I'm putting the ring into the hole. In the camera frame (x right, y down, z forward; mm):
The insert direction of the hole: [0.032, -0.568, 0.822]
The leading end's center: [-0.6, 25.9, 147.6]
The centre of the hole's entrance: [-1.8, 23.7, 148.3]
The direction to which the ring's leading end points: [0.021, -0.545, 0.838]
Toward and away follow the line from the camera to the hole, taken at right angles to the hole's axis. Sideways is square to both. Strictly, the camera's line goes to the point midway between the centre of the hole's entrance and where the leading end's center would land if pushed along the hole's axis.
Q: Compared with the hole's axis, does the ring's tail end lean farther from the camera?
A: No
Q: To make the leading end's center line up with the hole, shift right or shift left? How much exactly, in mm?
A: Left, 1 mm
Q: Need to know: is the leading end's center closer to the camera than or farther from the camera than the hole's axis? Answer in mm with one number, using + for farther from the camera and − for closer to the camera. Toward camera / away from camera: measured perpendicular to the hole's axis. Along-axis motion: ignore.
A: 1
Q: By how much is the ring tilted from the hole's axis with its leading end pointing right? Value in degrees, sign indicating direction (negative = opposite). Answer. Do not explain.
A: -1
